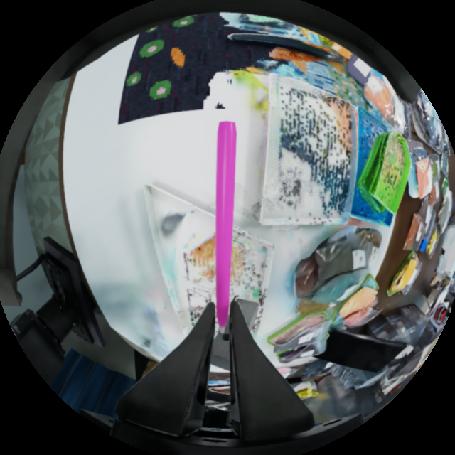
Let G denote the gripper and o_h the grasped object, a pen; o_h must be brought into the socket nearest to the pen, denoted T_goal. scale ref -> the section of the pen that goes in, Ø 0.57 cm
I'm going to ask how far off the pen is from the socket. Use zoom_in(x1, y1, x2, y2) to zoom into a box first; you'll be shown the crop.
zoom_in(180, 270, 280, 370)
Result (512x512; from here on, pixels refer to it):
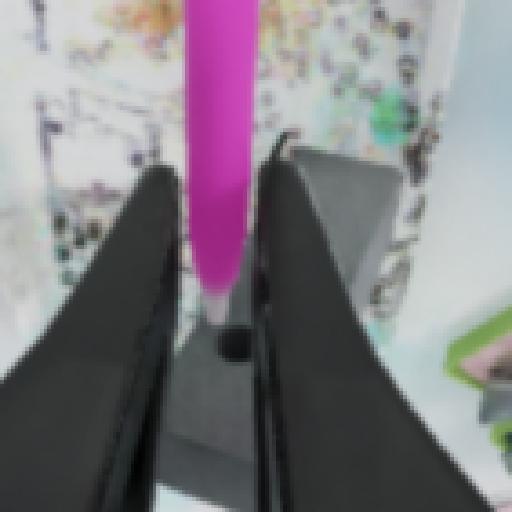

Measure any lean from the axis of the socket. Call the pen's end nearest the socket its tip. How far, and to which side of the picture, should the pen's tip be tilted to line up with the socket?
3° to the right

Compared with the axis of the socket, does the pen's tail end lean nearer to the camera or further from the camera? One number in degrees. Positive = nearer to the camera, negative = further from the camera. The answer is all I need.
+6

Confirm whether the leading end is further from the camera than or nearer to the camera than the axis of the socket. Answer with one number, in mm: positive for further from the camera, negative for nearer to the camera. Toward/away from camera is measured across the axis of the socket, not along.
-2

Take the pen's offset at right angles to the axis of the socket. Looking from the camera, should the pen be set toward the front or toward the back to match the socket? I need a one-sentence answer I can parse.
It should be set toward the back.
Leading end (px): (216, 317)
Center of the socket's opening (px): (239, 344)
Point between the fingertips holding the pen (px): (220, 192)
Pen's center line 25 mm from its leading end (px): (217, 212)
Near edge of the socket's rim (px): (240, 363)

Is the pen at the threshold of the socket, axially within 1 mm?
No
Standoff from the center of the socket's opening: 10 mm
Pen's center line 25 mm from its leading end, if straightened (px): (207, 195)
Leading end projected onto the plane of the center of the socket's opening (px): (218, 354)
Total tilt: 7°
